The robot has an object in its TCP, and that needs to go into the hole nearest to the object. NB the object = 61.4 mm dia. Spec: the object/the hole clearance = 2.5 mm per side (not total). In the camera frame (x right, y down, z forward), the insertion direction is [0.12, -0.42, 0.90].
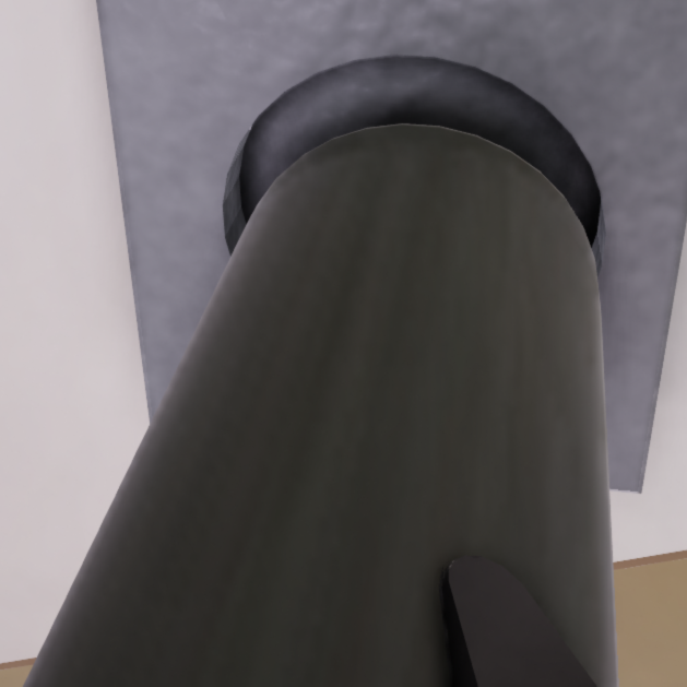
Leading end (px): (417, 280)
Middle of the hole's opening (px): (410, 235)
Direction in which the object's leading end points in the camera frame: [0.13, -0.40, 0.91]
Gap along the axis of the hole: 2.4 mm
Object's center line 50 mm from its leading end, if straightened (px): (379, 503)
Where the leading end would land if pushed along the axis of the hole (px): (419, 273)
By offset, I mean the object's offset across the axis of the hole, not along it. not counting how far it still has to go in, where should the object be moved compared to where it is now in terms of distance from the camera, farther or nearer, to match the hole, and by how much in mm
nearer, 7.4 mm
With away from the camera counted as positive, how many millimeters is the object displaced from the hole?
7.4 mm
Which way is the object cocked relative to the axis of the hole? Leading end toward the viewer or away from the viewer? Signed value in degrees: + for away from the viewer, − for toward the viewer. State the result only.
1
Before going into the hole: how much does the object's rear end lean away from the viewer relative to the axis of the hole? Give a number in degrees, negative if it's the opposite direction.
-1
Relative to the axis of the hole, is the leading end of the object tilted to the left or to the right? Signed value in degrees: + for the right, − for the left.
1
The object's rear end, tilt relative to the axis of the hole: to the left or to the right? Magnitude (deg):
Left, 1 degree
